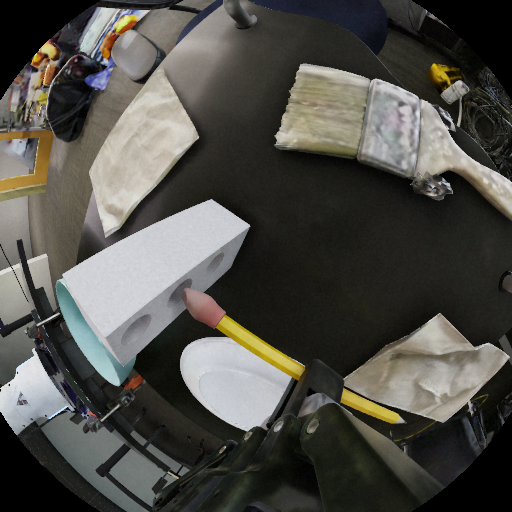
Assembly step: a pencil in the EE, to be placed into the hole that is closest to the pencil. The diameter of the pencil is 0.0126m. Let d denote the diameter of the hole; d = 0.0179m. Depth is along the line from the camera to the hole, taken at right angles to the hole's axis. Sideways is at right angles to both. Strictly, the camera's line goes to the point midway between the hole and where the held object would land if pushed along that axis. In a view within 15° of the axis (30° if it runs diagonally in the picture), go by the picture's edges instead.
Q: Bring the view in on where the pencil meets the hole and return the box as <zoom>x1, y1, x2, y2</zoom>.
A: <zoom>150, 220, 290, 360</zoom>
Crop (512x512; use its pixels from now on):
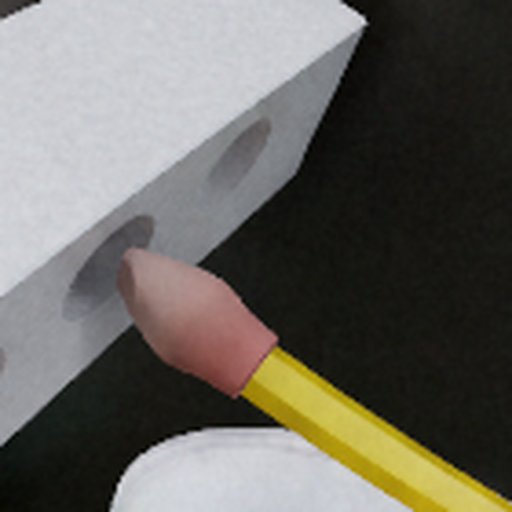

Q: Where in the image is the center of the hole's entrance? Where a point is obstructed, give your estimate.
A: [109, 268]

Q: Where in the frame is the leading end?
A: [122, 264]

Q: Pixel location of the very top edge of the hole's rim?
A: [153, 216]

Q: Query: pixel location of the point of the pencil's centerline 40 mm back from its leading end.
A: [380, 454]

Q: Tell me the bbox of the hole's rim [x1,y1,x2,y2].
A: [61, 214, 155, 321]

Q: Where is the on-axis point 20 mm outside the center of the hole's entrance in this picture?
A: [229, 368]

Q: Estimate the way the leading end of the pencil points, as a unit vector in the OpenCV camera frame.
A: [-0.81, -0.57, 0.08]

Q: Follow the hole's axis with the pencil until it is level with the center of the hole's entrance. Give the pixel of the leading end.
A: [114, 257]

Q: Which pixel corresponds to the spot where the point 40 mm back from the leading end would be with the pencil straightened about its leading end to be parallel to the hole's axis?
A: [376, 463]

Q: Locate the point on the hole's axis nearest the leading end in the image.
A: [117, 275]

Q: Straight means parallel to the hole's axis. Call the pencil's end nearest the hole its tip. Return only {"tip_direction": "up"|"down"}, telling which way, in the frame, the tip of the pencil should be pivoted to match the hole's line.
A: {"tip_direction": "up"}

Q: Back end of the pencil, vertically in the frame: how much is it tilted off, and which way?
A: 1.8°, up
